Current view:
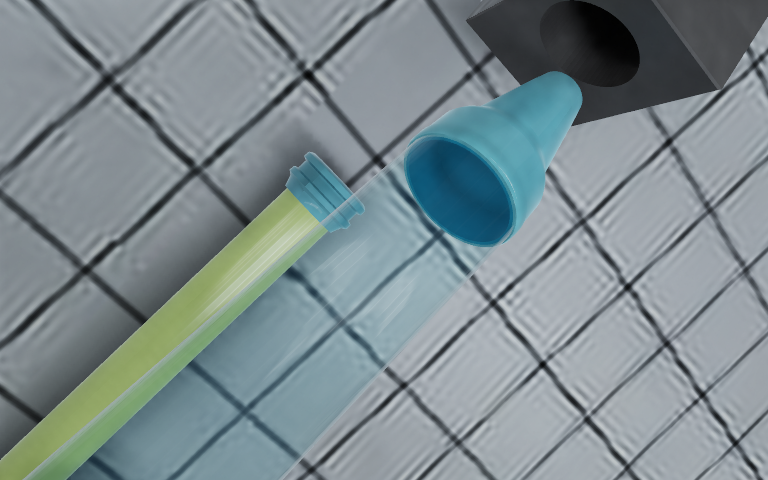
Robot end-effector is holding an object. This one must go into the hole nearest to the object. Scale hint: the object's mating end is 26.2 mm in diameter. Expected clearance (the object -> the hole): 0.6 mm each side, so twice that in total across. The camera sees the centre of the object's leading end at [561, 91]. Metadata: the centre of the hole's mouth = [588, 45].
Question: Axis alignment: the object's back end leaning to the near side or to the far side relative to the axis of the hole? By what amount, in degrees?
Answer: near side, 12 degrees

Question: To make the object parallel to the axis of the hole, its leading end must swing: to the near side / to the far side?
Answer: near side

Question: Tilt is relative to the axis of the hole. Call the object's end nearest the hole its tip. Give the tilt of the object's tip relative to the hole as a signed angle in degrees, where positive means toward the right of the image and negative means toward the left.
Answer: +7°

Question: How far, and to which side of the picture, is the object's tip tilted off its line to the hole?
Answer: 7° to the right

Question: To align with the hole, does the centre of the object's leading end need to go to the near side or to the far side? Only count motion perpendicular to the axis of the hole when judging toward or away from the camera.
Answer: near side

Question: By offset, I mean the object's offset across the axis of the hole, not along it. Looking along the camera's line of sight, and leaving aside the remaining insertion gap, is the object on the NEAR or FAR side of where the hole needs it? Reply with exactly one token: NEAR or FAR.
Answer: FAR
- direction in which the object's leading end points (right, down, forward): [0.63, -0.59, 0.50]
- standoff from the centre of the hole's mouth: 0.0109 m
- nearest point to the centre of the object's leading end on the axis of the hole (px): [566, 75]
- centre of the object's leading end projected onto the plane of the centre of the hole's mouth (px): [583, 62]
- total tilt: 14 degrees
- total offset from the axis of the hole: 0.0067 m
